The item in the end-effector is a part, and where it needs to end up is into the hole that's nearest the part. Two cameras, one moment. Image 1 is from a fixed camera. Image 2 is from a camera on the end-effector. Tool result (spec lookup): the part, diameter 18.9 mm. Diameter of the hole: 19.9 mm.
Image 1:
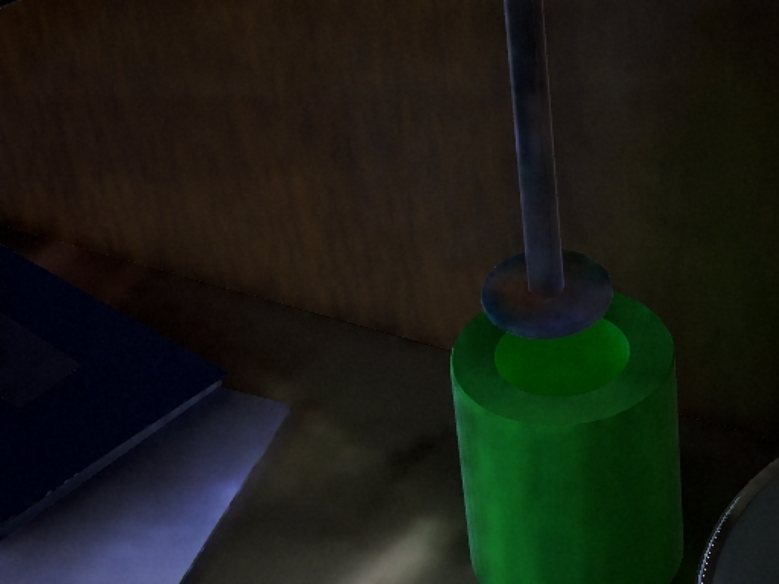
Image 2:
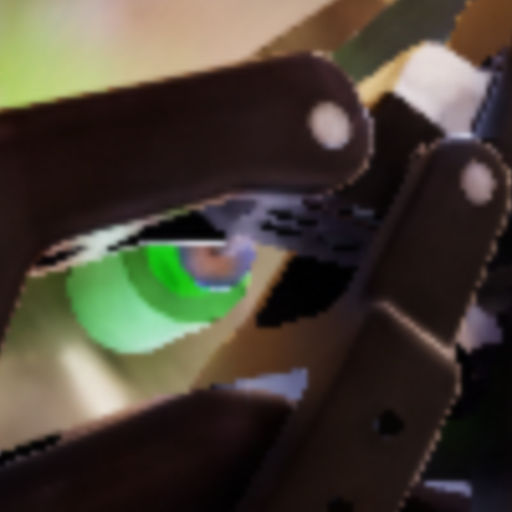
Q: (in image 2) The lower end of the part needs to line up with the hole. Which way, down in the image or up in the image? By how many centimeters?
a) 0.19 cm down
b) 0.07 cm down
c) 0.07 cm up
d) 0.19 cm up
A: d
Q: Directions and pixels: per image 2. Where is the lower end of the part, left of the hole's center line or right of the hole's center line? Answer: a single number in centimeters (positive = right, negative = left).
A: 0.09
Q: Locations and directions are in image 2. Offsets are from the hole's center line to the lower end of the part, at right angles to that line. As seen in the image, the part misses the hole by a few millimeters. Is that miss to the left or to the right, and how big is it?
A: To the right, 0.9 mm
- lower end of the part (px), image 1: (547, 298)
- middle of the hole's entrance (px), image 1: (561, 353)
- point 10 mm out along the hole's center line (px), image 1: (557, 300)
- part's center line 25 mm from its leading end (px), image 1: (536, 160)
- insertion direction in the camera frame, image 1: [0.10, 0.79, 0.61]
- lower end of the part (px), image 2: (212, 249)
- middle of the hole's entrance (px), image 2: (187, 254)
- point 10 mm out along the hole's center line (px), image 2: (206, 243)
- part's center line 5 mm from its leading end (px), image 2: (223, 243)
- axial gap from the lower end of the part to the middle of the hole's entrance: 1.16 cm
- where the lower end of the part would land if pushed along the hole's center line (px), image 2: (191, 262)
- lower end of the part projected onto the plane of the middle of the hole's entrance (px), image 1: (552, 360)
